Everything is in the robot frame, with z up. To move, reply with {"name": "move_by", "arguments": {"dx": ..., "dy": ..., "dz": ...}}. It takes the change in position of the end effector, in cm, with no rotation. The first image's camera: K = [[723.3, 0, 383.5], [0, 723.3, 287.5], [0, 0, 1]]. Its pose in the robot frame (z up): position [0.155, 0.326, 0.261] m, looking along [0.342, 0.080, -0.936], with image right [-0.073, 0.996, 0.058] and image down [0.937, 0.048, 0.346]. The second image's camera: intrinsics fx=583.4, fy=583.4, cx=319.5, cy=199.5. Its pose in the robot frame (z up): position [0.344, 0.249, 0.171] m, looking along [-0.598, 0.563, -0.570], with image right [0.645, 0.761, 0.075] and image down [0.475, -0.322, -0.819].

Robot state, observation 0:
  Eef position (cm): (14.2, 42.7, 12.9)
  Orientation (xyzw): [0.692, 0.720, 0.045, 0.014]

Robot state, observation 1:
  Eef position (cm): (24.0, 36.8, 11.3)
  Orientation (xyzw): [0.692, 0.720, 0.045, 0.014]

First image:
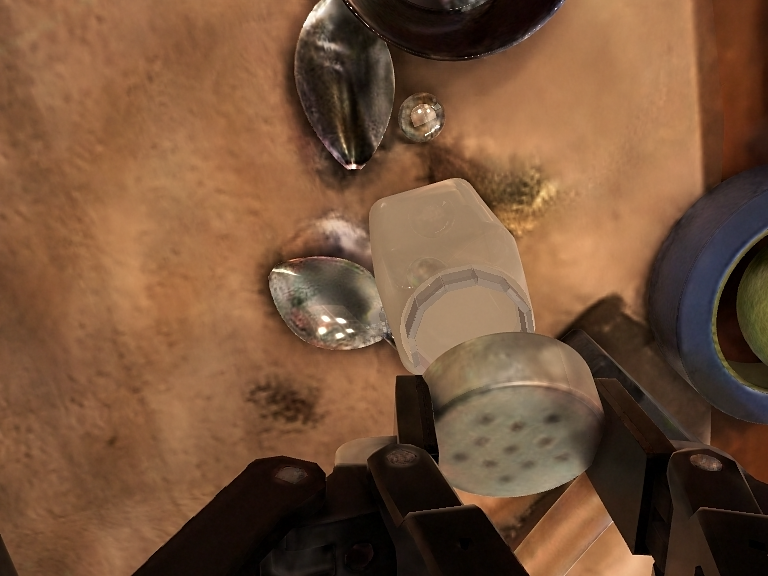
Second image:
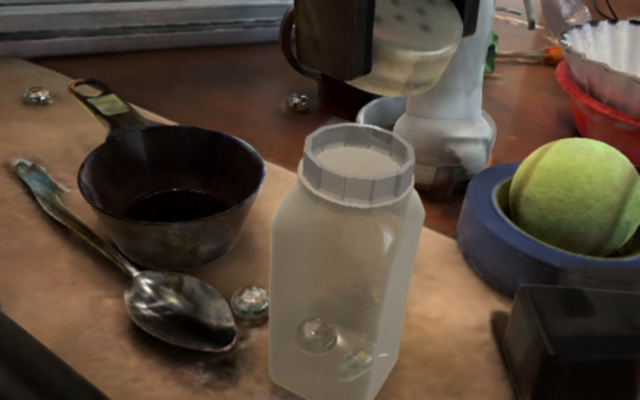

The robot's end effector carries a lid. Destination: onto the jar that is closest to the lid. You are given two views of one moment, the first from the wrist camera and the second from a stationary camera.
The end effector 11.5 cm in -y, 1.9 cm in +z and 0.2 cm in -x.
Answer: {"name": "move_by", "arguments": {"dx": -0.2, "dy": -11.5, "dz": 1.9}}
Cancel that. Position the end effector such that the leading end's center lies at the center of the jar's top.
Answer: {"name": "move_by", "arguments": {"dx": 0.1, "dy": -0.2, "dz": -3.2}}
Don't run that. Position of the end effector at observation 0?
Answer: (14.2, 42.7, 12.9)
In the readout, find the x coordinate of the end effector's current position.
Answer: 24.0
